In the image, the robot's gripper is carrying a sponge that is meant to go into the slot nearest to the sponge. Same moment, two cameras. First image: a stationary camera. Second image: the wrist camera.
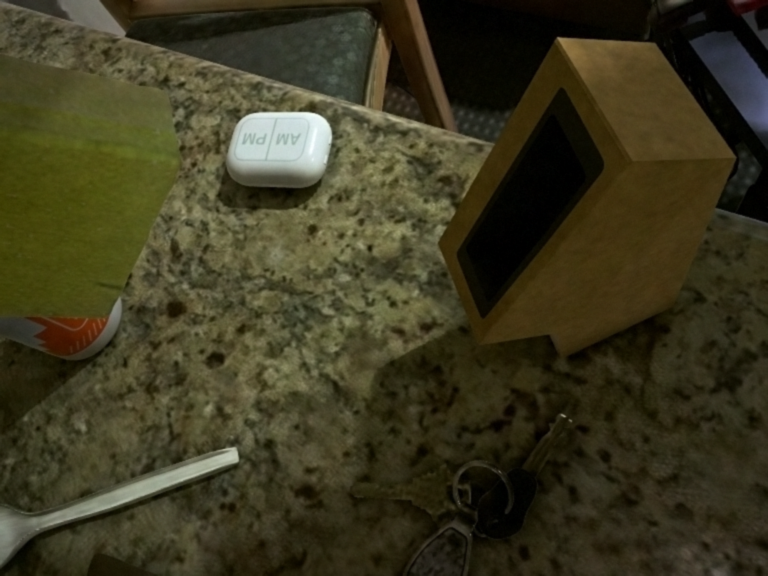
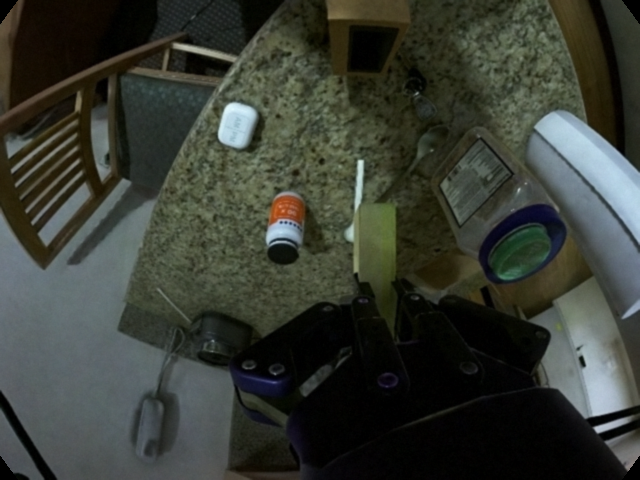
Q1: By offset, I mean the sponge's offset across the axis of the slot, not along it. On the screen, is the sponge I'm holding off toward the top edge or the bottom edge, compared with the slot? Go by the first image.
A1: top
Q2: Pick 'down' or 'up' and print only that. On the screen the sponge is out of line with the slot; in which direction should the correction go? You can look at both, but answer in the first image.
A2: down
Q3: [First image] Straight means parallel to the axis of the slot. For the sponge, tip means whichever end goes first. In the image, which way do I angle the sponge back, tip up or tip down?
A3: Tip up
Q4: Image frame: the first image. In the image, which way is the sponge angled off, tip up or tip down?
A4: Tip down
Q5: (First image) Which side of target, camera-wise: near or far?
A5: Near.
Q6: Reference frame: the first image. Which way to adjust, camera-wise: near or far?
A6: Far.
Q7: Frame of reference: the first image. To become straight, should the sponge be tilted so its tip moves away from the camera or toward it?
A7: It should be tilted so its tip moves toward the camera.
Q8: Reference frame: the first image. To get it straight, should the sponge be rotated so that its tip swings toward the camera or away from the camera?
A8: Toward the camera
